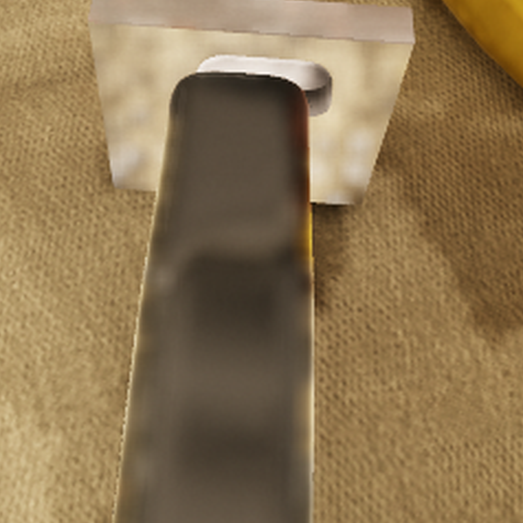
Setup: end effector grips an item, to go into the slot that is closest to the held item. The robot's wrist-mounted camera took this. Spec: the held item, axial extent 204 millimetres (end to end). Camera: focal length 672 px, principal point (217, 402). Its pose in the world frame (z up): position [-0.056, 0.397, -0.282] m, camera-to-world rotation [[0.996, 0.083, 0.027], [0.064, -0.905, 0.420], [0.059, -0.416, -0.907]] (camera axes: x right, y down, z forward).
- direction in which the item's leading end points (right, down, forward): [0.06, -0.93, 0.35]

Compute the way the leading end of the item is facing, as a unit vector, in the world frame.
[-0.01, 1.00, 0.07]

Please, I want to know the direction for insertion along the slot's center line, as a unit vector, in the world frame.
[0.00, 1.00, 0.00]

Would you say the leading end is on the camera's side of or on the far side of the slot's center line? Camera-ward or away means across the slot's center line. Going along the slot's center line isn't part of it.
camera's side

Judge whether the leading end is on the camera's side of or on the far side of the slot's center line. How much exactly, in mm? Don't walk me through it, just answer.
3 mm to the camera's side
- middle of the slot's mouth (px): (263, 88)
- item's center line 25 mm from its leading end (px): (236, 157)

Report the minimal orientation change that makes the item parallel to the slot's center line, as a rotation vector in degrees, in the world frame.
[-4, 0, 0]
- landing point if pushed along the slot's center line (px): (241, 79)
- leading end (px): (240, 91)

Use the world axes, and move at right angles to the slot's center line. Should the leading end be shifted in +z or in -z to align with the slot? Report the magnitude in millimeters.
3 mm -z

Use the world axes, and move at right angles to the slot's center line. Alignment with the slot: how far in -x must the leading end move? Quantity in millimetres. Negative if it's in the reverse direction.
-7

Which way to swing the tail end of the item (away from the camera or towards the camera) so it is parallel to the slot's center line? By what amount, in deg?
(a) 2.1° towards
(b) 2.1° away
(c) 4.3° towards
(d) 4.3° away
c

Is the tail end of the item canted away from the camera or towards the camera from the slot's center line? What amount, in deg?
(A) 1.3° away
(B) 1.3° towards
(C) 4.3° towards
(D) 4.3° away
D
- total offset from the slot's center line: 8 mm
